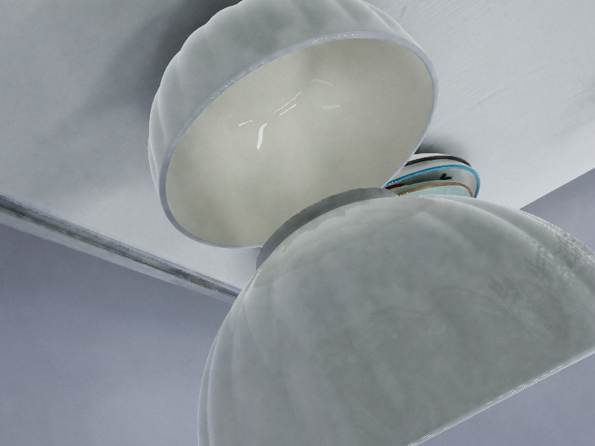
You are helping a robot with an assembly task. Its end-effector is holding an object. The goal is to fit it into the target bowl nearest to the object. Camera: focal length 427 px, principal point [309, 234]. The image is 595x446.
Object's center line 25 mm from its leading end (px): [364, 304]
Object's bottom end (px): [330, 241]
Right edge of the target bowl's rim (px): [434, 96]
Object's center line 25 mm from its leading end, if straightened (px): [364, 305]
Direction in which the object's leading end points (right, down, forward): [-0.39, -0.79, 0.48]
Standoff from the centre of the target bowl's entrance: 40 mm
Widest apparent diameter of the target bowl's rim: 293 px
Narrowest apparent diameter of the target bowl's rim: 167 px
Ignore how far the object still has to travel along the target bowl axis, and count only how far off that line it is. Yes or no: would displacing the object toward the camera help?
No
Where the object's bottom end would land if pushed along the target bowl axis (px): [286, 154]
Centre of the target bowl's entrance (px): [308, 165]
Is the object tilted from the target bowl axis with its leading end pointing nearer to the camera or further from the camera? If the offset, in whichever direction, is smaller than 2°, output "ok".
Further
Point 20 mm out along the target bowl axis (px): [329, 203]
